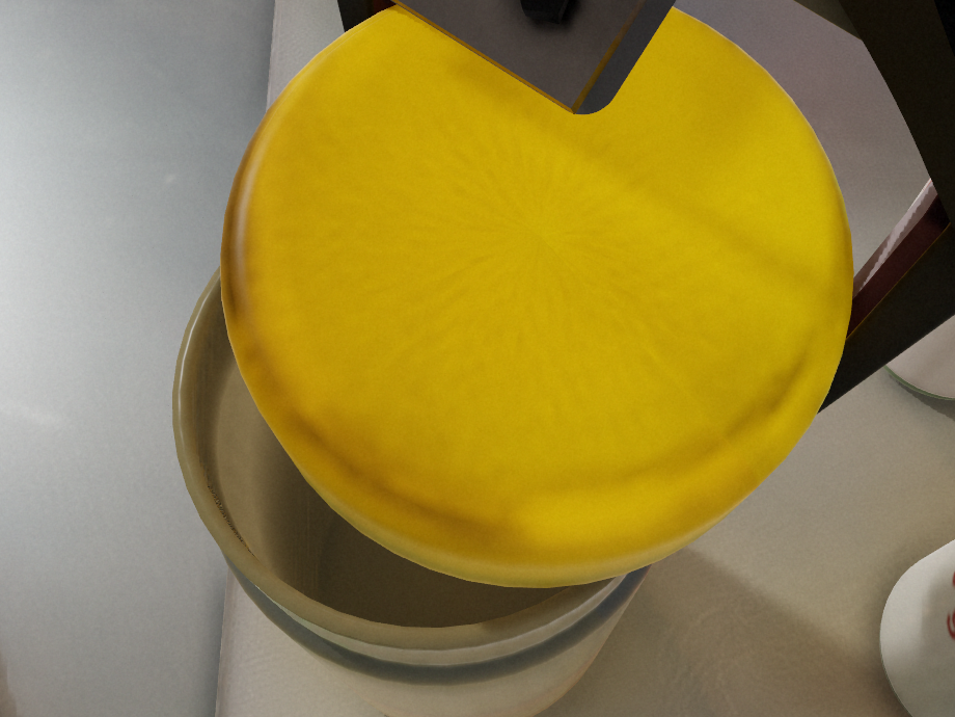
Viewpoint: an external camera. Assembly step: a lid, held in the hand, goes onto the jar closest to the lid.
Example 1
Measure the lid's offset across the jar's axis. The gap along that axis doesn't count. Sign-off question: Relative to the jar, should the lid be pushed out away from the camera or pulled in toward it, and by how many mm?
In toward the camera, 10.8 mm
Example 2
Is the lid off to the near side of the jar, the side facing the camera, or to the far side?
far
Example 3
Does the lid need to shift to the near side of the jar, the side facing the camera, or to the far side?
near
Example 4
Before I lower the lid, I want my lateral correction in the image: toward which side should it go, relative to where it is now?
The left.
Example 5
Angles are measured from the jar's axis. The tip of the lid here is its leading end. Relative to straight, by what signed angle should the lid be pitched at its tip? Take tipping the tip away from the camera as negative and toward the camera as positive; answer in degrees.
+3°
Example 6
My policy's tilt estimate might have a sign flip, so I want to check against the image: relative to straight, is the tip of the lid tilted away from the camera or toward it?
The tip is tilted away from the camera.
